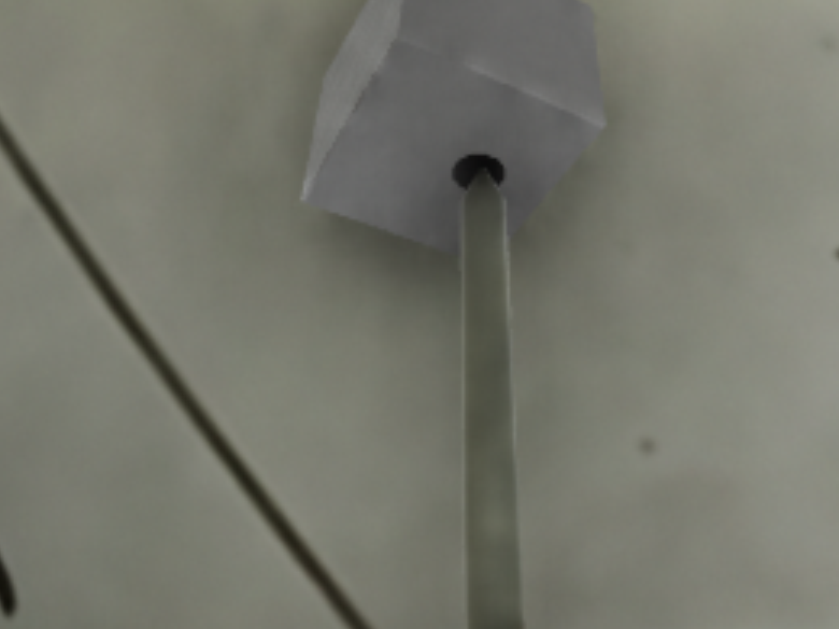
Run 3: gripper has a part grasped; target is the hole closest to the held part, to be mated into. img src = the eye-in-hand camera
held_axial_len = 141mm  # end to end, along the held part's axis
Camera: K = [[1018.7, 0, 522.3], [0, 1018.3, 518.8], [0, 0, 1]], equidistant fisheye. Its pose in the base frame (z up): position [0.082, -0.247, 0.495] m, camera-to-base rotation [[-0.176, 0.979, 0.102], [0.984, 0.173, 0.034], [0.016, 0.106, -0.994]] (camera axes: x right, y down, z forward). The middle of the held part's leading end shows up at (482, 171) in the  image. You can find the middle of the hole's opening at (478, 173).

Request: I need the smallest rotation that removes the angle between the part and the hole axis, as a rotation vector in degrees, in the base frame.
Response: [0, 2, -1]

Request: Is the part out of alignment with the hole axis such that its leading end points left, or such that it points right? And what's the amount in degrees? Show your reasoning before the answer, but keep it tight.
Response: Leading end at (482, 171)
50 mm back along its center line: (492, 550)
If it were straight, that would be at (479, 560)
The difference has a component of 12.0 px right
At about 11.44 px/mm, that's 12.0 / 11.44 = 1.0 mm
Its tail end leans asin(1.0 / 50) = 1° that way, so its leading end points left
Answer: 1 deg left

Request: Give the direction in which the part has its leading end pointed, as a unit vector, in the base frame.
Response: [-0.78, -0.17, -0.60]

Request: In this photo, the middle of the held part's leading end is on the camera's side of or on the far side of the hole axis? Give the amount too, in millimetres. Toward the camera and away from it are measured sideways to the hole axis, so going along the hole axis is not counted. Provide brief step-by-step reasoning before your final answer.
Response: Leading end at (482, 171), hole at (478, 173)
Gap along the axis ≈ 1.8 mm
Pushed straight in, it lands at (482, 161)
Its miss has a component of 11.6 px towards the camera
Scale that way ≈ 6.2 px/mm
Offset = 11.6 / 6.2 = 1.9 mm
Answer: 1.9 mm to the camera's side
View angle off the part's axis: 40 deg
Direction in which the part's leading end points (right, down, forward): [-0.04, -0.86, 0.51]
